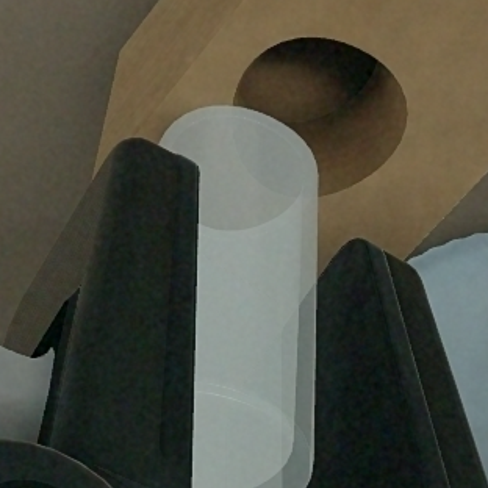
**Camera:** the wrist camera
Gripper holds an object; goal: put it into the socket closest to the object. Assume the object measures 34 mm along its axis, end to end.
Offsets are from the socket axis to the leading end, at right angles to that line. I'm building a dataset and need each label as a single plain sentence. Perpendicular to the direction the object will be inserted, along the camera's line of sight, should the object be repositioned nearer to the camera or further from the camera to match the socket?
It should be repositioned nearer to the camera.
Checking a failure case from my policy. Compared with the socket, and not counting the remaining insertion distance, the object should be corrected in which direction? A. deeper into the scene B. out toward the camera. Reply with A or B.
B
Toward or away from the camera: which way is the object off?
Away from the camera
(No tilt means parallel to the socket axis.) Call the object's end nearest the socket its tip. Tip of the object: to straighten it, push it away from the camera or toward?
Away
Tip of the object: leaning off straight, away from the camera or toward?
Toward
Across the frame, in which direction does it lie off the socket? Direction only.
left
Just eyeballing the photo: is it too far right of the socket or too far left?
It's too far left.
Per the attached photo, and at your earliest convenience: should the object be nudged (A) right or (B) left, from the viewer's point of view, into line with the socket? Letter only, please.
A
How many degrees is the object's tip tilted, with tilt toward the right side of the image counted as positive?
6°
